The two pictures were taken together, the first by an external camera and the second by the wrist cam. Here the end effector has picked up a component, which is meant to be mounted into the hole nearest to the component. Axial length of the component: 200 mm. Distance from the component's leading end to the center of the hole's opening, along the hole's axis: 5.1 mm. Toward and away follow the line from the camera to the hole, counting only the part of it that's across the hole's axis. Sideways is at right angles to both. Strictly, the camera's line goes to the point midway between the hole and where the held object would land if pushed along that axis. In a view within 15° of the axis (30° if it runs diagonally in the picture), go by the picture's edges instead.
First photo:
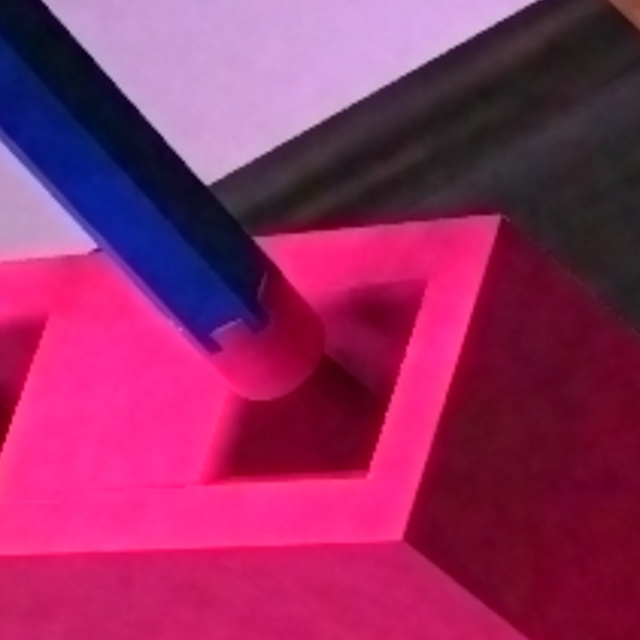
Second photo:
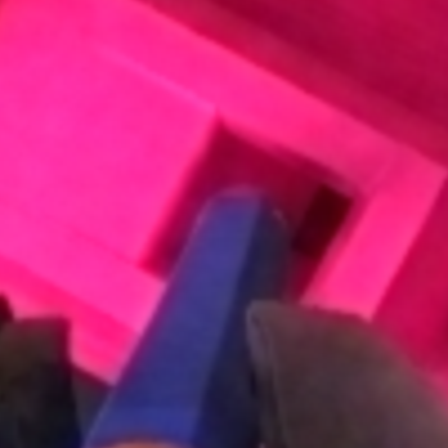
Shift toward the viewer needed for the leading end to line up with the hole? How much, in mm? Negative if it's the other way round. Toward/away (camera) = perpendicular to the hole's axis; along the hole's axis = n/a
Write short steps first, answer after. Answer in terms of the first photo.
Leading end at (279, 356), hole at (312, 382)
Gap along the axis ≈ 5.1 mm
Pushed straight in, it lands at (312, 382)
Its miss has a component of 0.1 px away from the viewer
Scale that way ≈ 6.92 px/mm
Offset = 0.1 / 6.92 = 0.0 mm
Answer: 0.0
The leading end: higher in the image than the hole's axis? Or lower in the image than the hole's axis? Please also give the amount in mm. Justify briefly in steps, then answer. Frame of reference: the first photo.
Leading end at (279, 356), hole at (312, 382)
Gap along the axis ≈ 5.1 mm
Pushed straight in, it lands at (312, 382)
Its miss has a component of 0.5 px toward the bottom of the picture
Scale that way ≈ 10.73 px/mm
Offset = 0.5 / 10.73 = 0.0 mm
Answer: 0.0 mm
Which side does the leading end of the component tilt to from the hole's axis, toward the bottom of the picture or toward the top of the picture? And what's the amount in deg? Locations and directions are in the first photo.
6° down
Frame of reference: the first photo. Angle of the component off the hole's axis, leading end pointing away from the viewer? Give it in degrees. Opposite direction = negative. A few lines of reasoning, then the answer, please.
If it were straight, the component would be seen about 50° from end-on
It's seen about 42° from end-on
Its rear end leans 50 - 42 = 8° toward the viewer, so its leading end points away from the viewer
Answer: 8
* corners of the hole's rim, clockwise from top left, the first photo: (263, 296), (423, 283), (363, 472), (202, 480)
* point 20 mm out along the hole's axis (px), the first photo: (181, 276)
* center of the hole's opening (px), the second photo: (252, 229)
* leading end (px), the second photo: (243, 230)
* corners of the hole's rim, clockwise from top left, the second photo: (218, 112), (369, 195), (286, 347), (138, 263)
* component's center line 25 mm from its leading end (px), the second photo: (236, 251)
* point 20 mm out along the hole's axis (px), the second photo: (217, 232)
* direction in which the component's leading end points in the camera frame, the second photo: [0.08, -0.10, 0.99]
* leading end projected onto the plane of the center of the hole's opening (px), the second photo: (252, 230)
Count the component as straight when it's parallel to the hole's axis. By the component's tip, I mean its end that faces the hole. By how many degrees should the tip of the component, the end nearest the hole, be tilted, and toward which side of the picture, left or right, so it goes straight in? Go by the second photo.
9° to the right
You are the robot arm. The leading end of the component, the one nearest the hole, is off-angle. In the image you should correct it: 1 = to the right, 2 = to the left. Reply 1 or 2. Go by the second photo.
1
